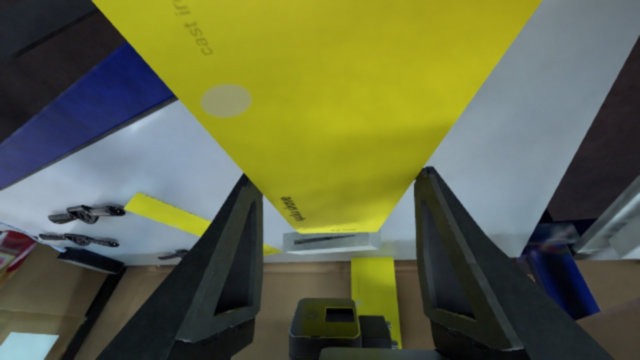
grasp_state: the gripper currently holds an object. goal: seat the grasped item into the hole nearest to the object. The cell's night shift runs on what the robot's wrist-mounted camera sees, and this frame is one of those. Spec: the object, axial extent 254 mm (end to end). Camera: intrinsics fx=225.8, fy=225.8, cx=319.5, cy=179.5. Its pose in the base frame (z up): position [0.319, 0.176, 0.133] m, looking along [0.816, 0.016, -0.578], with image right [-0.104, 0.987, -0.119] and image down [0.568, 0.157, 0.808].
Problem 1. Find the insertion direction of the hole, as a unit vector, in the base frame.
[0.81, 0.53, -0.25]

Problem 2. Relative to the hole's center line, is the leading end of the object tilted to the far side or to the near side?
far side

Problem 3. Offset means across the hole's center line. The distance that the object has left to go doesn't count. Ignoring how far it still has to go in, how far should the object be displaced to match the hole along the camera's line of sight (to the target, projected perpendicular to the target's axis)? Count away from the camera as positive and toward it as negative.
+28.0 mm

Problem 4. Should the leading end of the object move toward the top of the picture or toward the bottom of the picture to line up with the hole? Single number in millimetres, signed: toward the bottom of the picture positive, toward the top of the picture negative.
+10.5

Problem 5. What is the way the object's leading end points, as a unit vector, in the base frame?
[0.97, 0.16, -0.20]

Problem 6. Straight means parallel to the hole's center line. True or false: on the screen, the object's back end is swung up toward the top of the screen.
True

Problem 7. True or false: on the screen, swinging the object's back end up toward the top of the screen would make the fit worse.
True
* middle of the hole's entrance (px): [322, 238]
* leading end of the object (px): [338, 232]
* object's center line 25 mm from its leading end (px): [337, 226]
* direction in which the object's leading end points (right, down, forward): [0.08, 0.41, 0.91]
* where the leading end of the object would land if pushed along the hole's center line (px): [347, 235]
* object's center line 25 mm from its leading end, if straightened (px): [326, 228]
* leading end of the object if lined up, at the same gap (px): [311, 235]
